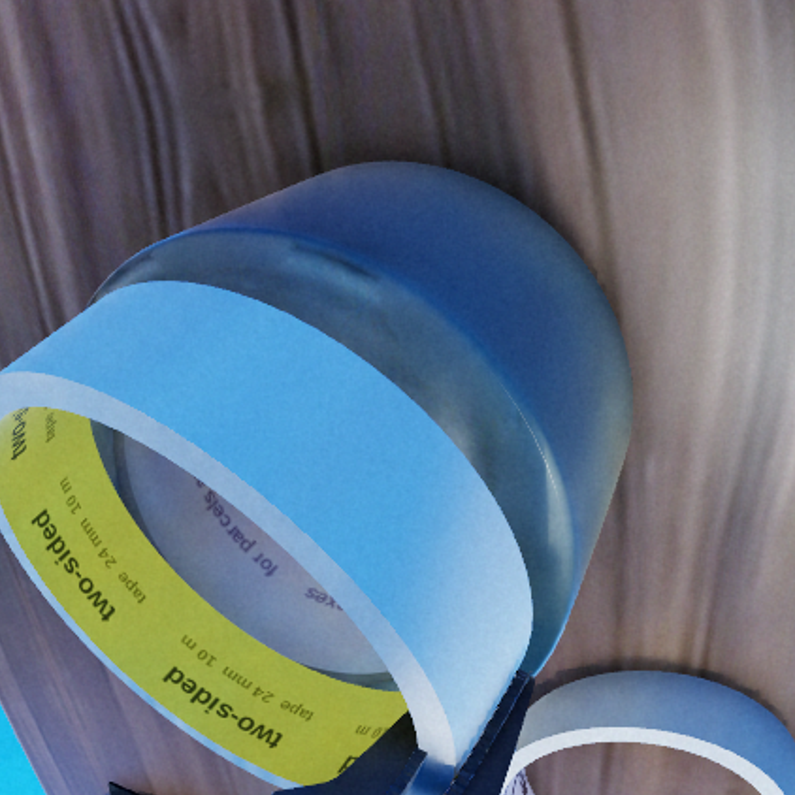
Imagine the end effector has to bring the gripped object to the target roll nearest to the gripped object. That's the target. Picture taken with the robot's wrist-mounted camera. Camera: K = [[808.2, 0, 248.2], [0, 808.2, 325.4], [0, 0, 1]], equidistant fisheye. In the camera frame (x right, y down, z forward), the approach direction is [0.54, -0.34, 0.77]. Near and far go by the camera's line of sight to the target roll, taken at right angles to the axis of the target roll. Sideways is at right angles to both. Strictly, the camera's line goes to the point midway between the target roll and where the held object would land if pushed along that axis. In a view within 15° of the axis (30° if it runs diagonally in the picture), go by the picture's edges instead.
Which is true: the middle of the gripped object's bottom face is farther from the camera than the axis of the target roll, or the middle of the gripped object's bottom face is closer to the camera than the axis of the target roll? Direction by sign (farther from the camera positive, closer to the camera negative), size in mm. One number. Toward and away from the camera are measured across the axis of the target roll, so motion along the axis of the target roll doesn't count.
-13.4
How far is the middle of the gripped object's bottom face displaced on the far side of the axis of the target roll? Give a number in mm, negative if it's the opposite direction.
-13.4
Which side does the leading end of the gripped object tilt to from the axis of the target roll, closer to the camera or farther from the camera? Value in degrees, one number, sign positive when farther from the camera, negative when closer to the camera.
-13
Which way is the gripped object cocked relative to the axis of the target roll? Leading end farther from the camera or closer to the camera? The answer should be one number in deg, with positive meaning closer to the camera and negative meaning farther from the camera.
13
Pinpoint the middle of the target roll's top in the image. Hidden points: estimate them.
x=275, y=524
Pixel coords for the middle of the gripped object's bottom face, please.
x=268, y=529
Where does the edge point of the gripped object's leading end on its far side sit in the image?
x=191, y=601
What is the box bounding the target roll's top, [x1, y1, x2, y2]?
[59, 233, 571, 737]
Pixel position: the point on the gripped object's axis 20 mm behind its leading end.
x=193, y=610
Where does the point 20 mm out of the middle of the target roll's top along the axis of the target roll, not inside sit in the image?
x=216, y=582
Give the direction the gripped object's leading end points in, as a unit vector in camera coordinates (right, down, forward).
[0.59, -0.51, 0.62]
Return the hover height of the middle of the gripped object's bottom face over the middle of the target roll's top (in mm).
14.4 mm
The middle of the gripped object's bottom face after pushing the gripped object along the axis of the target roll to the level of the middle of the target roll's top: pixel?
x=309, y=487
